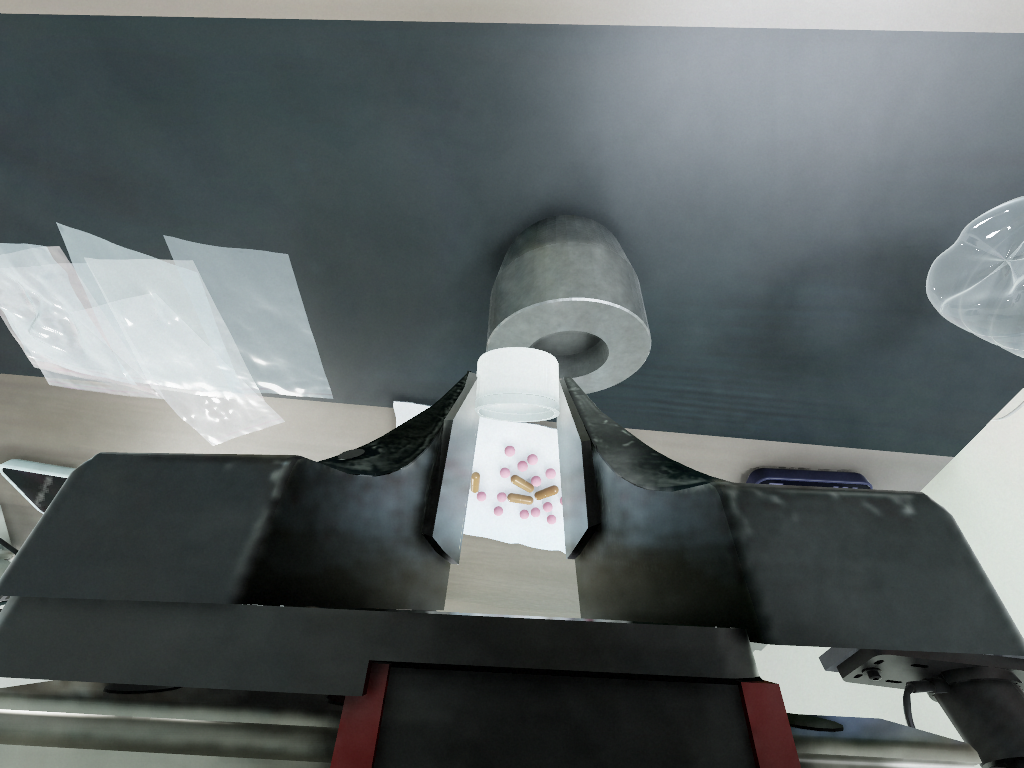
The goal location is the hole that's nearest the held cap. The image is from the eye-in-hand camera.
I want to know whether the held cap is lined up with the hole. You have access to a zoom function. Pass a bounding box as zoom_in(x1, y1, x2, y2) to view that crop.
zoom_in(420, 210, 700, 490)
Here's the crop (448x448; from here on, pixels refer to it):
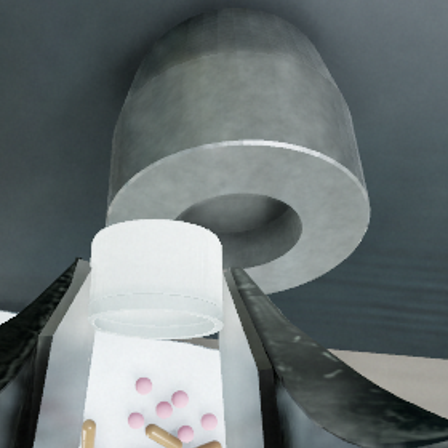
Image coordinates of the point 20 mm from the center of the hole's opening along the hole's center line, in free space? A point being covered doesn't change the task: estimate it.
[238, 304]
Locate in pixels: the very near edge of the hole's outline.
[237, 192]
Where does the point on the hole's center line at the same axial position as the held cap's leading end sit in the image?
[235, 249]
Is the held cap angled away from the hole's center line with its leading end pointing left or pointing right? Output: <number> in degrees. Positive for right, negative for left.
2
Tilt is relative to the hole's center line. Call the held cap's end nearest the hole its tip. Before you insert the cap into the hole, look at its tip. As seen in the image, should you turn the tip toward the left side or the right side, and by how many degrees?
The left side, 2 degrees
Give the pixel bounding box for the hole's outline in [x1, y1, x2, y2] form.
[169, 193, 302, 269]
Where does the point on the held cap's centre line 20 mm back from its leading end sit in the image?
[153, 321]
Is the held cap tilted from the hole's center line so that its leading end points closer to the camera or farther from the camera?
closer
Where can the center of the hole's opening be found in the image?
[234, 235]
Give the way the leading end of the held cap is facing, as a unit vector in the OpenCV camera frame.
[0.04, -0.95, 0.30]
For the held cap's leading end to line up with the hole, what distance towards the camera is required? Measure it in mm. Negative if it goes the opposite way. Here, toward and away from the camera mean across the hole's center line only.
-4.0
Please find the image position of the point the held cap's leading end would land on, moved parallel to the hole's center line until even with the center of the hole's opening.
[157, 227]
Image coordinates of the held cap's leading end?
[156, 241]
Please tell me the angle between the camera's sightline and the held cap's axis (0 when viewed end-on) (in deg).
69 degrees
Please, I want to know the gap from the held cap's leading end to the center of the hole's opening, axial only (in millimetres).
4.4 mm
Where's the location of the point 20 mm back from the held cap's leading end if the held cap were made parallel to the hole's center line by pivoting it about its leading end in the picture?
[154, 314]
